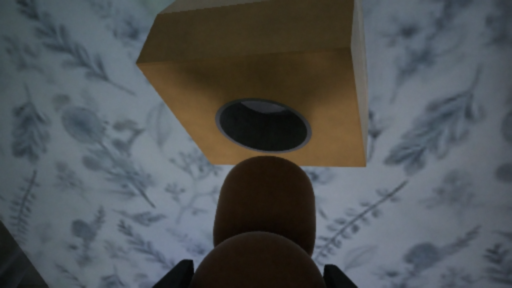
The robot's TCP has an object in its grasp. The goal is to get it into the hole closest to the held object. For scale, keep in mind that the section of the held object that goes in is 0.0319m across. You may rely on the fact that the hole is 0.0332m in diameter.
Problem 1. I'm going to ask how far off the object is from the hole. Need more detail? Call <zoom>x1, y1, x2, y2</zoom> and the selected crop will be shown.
<zoom>120, 18, 390, 288</zoom>
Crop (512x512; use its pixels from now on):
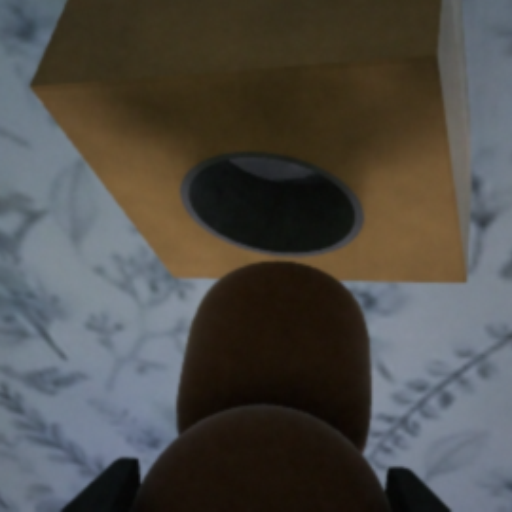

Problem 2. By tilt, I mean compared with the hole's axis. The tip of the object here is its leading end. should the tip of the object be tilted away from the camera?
no

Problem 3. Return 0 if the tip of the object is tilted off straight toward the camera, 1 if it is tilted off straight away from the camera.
1

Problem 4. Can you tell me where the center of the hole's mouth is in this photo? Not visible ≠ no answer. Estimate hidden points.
(270, 209)

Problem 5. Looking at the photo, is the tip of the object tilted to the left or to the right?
To the left.

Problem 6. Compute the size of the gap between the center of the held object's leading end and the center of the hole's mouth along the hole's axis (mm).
23.6 mm

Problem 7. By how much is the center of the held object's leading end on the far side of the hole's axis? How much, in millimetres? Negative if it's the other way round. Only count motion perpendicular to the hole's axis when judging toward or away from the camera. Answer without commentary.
1.3

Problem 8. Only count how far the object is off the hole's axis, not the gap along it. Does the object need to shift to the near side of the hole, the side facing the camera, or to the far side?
near

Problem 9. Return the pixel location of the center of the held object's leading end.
(280, 325)

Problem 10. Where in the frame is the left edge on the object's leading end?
(199, 311)

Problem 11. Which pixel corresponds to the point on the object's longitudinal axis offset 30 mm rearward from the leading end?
(269, 449)

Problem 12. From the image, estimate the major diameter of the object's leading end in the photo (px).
165 px

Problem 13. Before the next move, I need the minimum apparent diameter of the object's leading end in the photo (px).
130 px

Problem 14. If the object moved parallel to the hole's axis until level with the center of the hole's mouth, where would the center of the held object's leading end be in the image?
(299, 218)

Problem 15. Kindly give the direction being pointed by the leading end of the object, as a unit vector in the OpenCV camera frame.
[0.08, -0.53, 0.85]
